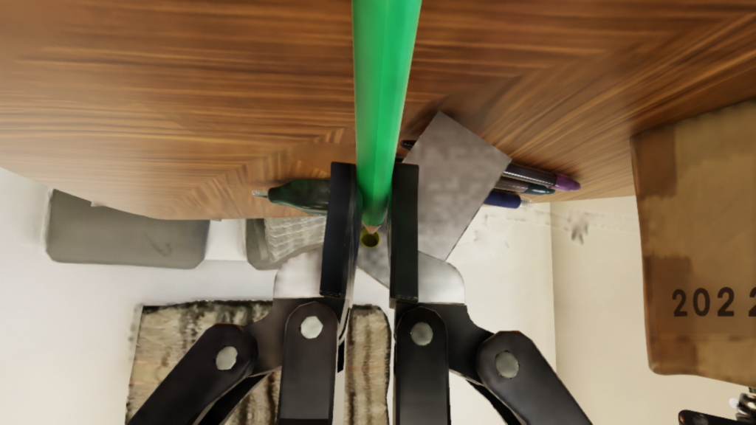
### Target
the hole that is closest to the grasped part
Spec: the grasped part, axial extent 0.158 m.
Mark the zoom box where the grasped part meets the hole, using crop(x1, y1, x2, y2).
crop(320, 180, 420, 280)
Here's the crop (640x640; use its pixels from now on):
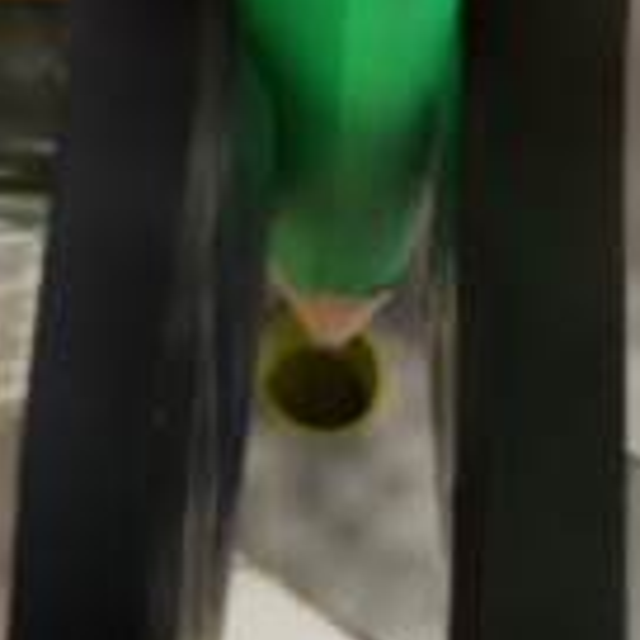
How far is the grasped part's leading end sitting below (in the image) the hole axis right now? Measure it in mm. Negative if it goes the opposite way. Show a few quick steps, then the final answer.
Leading end at (327, 352), hole at (319, 373)
Gap along the axis ≈ 2.1 mm
Pushed straight in, it lands at (326, 356)
Its miss has a component of 17.1 px toward the top of the picture
Scale that way ≈ 16.09 px/mm
Offset = 17.1 / 16.09 = 1.1 mm
Answer: -1.1
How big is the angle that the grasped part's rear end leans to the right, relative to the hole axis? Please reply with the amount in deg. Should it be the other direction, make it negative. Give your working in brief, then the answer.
Leading end at (327, 352)
30 mm back along its center line: (339, 182)
If it were straight, that would be at (342, 279)
The difference has a component of 2.6 px to the left
At about 20.06 px/mm, that's 2.6 / 20.06 = 0.1 mm
Its rear end leans asin(0.1 / 30) = 0° that way
Answer: 0
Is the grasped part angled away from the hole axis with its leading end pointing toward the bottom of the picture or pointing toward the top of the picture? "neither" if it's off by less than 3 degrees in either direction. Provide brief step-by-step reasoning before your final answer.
Leading end at (327, 352)
30 mm back along its center line: (339, 182)
If it were straight, that would be at (342, 279)
The difference has a component of 98.1 px toward the top of the picture
At about 19.93 px/mm, that's 98.1 / 19.93 = 4.9 mm
Its rear end leans asin(4.9 / 30) = 9° that way, so its leading end points toward the bottom of the picture
Answer: down
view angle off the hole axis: 6 degrees
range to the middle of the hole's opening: 15.4 cm
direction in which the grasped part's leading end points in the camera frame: [-0.04, 0.34, 0.94]
